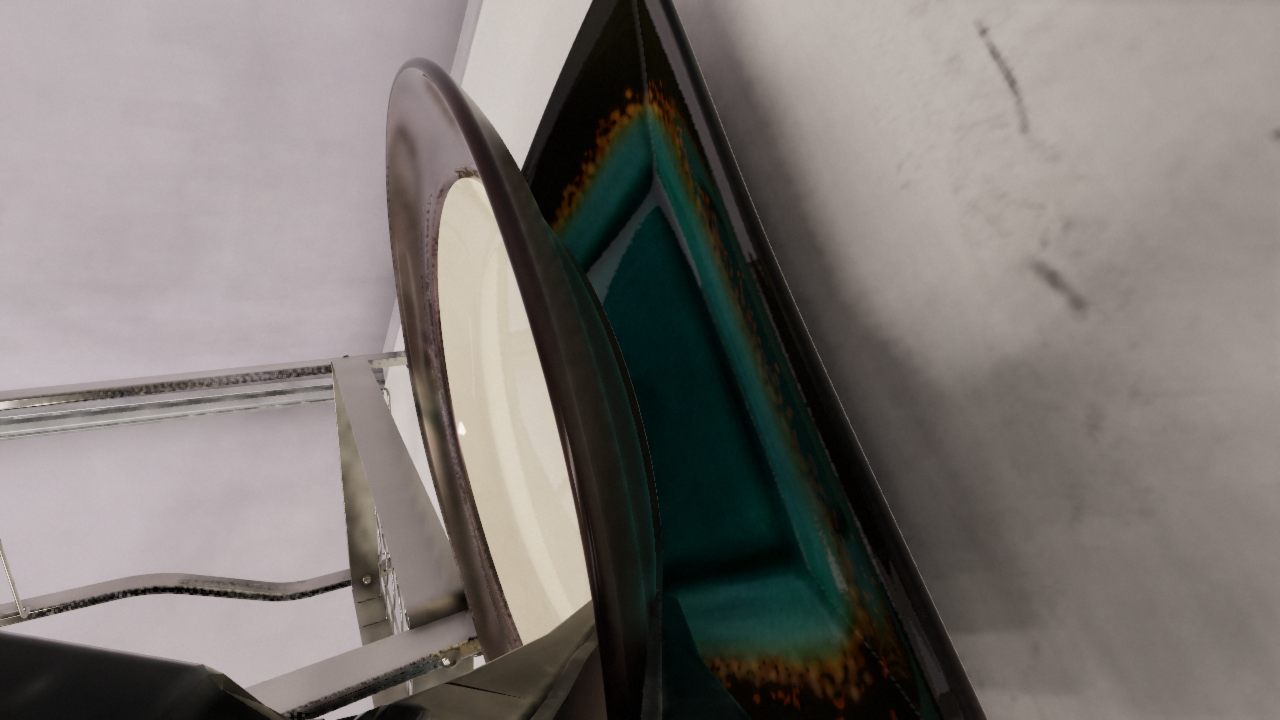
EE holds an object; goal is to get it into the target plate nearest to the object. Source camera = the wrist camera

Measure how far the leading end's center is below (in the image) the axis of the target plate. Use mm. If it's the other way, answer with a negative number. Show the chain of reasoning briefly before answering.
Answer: Leading end at [552, 439], target plate at [593, 434]
Gap along the axis ≈ 14.5 mm
Pushed straight in, it lands at [590, 432]
Its miss has a component of 3.2 px up in the image
Scale that way ≈ 2.84 px/mm
Offset = 3.2 / 2.84 = 1.1 mm
=> -1.1
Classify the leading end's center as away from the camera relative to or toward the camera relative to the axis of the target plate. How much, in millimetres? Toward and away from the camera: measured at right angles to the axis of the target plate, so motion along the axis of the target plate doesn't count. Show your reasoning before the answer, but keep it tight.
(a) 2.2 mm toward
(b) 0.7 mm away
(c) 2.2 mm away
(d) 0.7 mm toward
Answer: Leading end at [552, 439], target plate at [593, 434]
Gap along the axis ≈ 14.5 mm
Pushed straight in, it lands at [590, 432]
Its miss has a component of 2.8 px away from the camera
Scale that way ≈ 1.26 px/mm
Offset = 2.8 / 1.26 = 2.2 mm
=> c
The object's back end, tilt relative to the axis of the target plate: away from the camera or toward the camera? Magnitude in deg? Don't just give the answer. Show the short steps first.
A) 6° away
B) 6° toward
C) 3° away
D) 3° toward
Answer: If it were straight, the object would be seen about 68° from end-on
It's seen about 74° from end-on
Its back end leans 74 - 68 = 6° away from the camera, so its leading end points toward the camera
=> A
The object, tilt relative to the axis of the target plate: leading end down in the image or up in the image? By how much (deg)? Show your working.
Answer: Leading end at [552, 439]
30 mm back along its center line: [463, 462]
If it were straight, that would be at [464, 455]
The difference has a component of 6.6 px down in the image
At about 3.2 px/mm, that's 6.6 / 3.2 = 2.1 mm
Its back end leans asin(2.1 / 30) = 4° that way, so its leading end points up in the image
=> up, 4°
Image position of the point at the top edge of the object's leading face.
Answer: [504, 236]
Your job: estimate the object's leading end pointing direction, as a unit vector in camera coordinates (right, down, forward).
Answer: [0.87, -0.18, 0.45]
